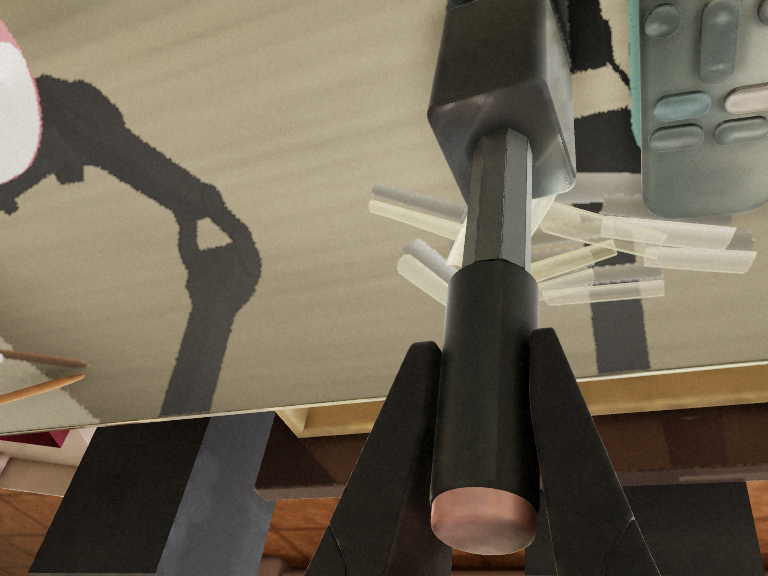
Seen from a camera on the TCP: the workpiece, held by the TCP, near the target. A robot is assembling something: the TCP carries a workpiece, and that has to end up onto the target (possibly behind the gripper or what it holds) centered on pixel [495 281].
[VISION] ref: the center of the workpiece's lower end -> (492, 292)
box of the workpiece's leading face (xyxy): [447, 260, 538, 320]
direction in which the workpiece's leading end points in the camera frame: [0.13, -0.75, 0.65]
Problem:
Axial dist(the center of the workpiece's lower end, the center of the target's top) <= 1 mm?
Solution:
yes
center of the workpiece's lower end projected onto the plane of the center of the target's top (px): (492, 289)
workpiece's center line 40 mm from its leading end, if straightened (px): (481, 488)
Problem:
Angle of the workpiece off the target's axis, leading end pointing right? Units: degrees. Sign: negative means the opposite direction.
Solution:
-1
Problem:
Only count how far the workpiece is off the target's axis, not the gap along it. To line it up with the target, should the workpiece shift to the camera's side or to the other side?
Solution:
the camera's side
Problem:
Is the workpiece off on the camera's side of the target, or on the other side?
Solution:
the other side
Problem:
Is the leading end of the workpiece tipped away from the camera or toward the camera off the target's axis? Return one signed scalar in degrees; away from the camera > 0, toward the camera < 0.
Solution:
-1
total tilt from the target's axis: 1°
